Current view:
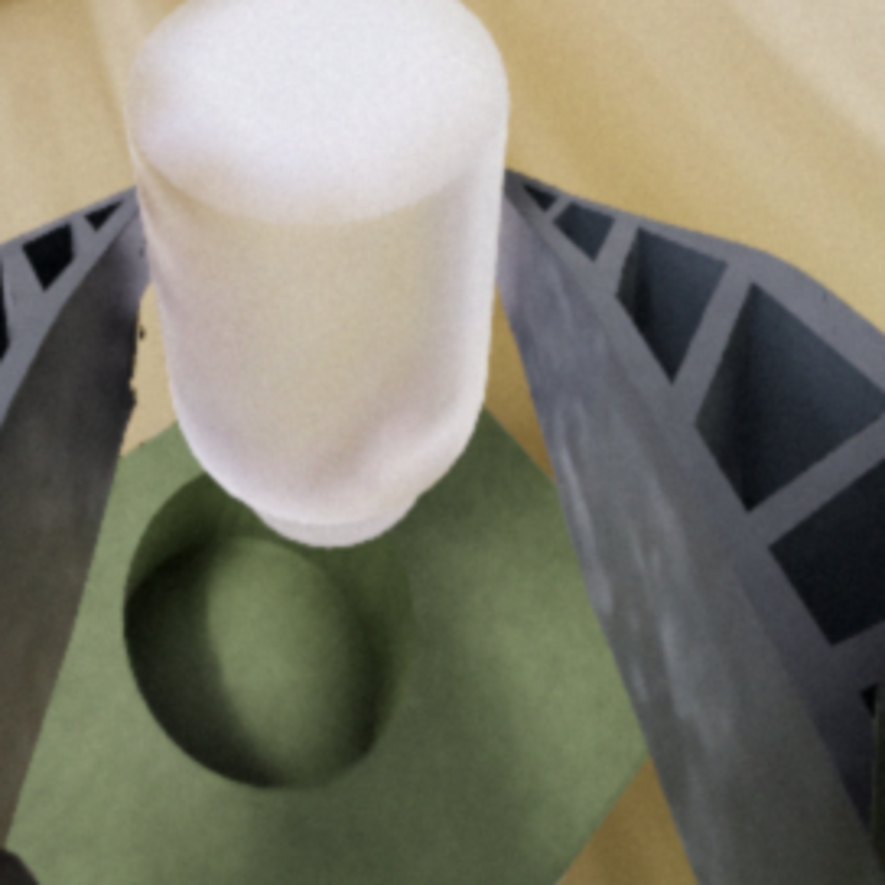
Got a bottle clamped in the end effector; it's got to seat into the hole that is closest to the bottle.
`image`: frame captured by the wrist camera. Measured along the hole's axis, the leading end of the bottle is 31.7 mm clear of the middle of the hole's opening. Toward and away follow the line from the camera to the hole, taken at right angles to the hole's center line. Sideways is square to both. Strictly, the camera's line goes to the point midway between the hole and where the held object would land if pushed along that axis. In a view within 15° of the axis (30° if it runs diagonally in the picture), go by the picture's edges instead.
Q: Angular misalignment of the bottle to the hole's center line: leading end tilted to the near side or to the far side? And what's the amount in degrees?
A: Far side, 7 degrees
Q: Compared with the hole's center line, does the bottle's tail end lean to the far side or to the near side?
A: Near side
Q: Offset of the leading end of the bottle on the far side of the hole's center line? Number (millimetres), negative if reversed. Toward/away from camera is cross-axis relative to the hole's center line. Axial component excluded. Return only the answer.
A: +1.4
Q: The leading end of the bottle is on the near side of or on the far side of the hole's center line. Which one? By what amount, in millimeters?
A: Far side, 1.4 mm
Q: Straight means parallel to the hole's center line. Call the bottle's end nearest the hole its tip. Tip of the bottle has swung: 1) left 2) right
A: 2
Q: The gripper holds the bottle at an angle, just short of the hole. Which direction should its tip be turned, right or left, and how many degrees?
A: Left, 13 degrees
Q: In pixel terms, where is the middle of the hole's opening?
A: (272, 604)
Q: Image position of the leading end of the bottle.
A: (332, 443)
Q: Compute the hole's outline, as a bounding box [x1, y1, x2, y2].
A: [123, 460, 415, 788]
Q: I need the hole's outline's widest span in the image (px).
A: 330 px
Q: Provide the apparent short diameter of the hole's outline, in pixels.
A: 289 px
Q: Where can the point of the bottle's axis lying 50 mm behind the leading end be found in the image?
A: (318, 117)
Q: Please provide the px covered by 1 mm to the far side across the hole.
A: 8.4
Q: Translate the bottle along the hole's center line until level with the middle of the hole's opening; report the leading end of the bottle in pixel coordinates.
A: (272, 591)
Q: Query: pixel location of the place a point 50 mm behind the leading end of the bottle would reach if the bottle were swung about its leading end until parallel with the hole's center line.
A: (464, 117)
